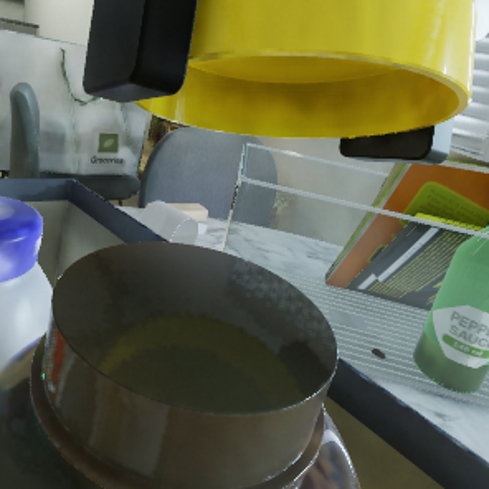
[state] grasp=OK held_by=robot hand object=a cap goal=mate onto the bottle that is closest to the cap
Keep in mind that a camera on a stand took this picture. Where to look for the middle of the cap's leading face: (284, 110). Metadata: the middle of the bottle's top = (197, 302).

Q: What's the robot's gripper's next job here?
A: Swing the cap's back end 9° to the right and 19° nearer to the camera, pivoting on its bottom. Move the cap 6.5 mm to the left and 12.3 mm nearer to the camera. Then push it straight on.
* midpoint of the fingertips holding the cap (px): (277, 156)
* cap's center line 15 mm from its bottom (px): (290, 28)
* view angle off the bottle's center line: 60°
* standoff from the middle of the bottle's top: 34.7 mm
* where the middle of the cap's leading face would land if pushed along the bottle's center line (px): (239, 281)
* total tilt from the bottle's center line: 21°
